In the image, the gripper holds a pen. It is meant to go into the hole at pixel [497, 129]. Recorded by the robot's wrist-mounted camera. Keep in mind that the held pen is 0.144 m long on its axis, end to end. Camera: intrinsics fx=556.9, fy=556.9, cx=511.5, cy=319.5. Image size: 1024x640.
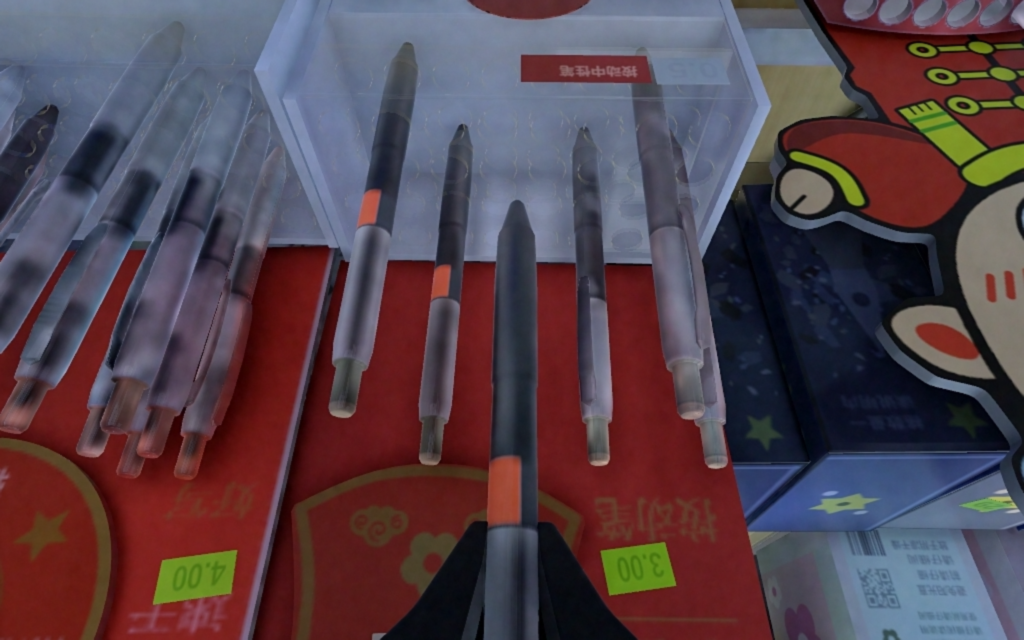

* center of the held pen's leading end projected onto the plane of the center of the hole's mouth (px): [518, 121]
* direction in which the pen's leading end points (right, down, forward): [0.02, -0.83, 0.56]
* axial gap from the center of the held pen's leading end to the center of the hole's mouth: 0.0366 m

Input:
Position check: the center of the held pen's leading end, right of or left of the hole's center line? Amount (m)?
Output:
right, 0.0066 m

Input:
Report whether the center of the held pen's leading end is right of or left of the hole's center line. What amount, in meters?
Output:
right, 0.0066 m
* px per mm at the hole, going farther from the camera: 2.6

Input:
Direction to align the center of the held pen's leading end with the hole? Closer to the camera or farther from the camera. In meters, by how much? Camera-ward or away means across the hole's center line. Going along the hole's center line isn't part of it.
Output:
farther, 0.0032 m
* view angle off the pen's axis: 44°
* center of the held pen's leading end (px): [517, 202]
